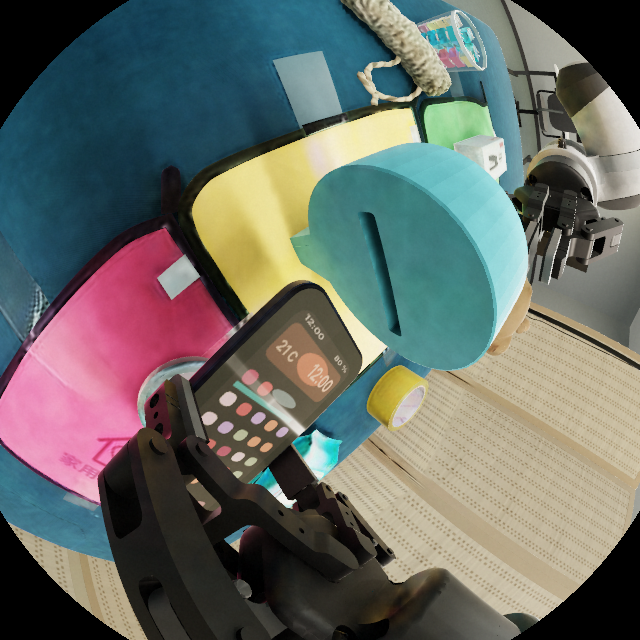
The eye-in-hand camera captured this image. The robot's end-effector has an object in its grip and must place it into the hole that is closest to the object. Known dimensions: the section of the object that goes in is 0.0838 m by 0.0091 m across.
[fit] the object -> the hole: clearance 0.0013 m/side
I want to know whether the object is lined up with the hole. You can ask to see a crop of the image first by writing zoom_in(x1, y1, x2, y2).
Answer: zoom_in(70, 150, 440, 520)
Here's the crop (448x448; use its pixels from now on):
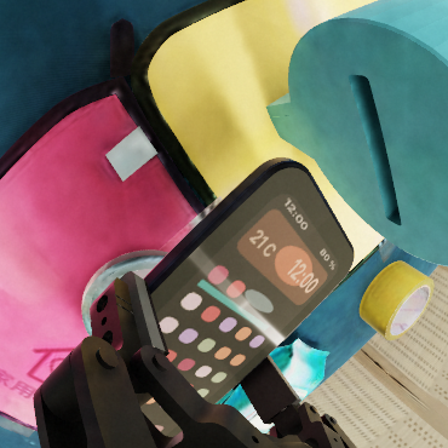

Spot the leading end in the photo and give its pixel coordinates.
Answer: [330, 210]

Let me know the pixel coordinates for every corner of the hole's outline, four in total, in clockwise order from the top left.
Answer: [347, 74], [367, 76], [401, 227], [386, 218]

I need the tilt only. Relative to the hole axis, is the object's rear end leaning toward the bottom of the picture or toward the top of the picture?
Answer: down

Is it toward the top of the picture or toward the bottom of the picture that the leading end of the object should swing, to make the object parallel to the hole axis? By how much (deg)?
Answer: down, 5.7 degrees

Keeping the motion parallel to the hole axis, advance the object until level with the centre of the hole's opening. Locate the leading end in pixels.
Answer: [374, 173]

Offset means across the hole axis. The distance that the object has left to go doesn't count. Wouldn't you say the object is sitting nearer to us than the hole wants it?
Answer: No

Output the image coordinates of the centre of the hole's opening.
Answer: [380, 160]

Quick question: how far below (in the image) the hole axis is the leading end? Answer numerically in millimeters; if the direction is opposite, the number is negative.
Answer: 3

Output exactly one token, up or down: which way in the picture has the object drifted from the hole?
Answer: down

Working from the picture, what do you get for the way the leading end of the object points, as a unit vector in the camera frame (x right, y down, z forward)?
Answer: [0.69, -0.69, 0.21]

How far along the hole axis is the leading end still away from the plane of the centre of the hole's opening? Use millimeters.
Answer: 31 mm

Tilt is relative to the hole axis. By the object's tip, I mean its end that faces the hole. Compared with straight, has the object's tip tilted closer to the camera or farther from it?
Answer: Closer to the camera.

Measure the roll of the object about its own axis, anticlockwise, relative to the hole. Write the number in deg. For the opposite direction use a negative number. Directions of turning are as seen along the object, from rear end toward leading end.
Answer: -0.8

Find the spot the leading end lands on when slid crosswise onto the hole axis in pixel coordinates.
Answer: [333, 200]

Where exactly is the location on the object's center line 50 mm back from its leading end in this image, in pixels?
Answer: [253, 289]

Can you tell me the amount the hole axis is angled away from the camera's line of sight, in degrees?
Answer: 57.8 degrees
